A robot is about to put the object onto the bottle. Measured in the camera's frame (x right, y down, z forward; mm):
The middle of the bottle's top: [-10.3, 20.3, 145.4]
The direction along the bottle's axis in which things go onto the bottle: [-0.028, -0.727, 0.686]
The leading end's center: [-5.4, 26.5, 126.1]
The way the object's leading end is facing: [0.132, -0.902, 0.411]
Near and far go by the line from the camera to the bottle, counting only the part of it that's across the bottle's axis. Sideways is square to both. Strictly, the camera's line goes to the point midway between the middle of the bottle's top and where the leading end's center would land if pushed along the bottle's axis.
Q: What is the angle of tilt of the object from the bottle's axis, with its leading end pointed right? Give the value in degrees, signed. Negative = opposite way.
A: 8

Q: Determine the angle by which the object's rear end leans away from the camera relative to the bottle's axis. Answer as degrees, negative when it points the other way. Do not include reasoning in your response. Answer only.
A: 19

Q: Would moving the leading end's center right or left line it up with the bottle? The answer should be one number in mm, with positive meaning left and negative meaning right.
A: 3.9

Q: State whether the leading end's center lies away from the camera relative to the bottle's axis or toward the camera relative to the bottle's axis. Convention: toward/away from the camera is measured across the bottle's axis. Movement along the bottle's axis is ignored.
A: Toward
